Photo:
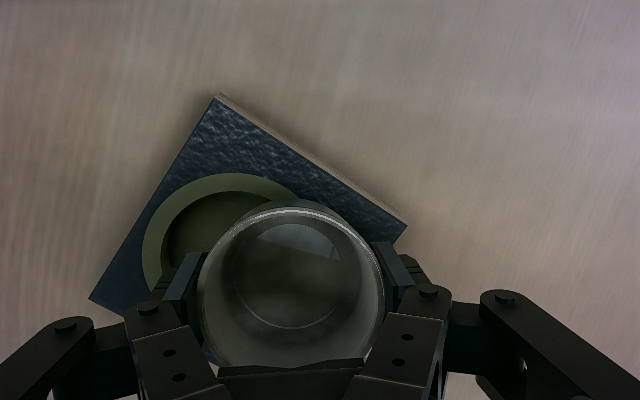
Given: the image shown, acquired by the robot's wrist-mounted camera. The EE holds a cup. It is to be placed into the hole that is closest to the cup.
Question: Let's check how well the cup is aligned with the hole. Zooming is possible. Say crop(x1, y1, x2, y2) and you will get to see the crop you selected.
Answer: crop(90, 10, 480, 400)
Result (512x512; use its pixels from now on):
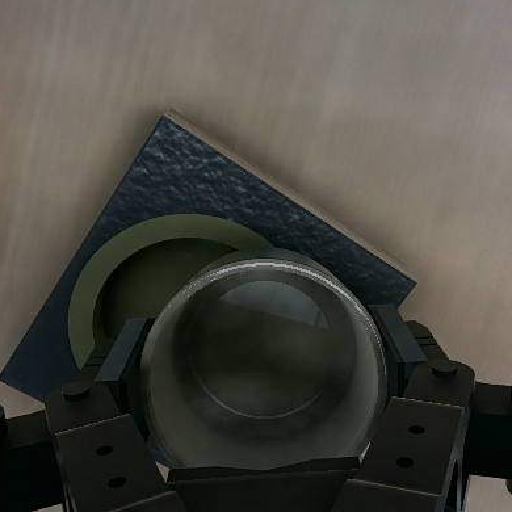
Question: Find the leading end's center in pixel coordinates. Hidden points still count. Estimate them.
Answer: (264, 343)
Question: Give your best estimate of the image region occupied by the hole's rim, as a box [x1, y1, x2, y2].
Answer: [92, 238, 287, 415]
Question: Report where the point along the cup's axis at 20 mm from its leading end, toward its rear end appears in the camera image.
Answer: (264, 361)
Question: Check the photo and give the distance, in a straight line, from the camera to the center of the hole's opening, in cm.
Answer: 20.0 cm
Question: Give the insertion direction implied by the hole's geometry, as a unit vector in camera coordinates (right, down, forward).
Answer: [-0.07, -0.30, 0.95]
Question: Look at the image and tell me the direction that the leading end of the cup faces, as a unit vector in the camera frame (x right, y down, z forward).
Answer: [-0.06, -0.09, 0.99]
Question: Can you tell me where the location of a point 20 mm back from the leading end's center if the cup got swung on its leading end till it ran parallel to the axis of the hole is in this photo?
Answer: (266, 377)
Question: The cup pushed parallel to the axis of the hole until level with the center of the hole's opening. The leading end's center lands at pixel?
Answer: (263, 326)
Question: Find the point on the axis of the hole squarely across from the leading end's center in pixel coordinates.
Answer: (187, 348)
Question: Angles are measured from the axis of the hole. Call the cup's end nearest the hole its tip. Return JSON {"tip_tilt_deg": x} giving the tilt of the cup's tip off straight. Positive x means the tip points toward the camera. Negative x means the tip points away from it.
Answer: {"tip_tilt_deg": -12}
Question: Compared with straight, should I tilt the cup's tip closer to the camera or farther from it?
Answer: Closer to the camera.
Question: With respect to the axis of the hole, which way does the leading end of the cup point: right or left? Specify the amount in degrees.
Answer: 2° right
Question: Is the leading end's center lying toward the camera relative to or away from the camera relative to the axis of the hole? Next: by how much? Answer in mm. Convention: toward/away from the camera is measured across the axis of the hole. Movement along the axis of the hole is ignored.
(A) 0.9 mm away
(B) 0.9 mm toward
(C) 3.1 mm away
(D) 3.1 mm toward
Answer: D
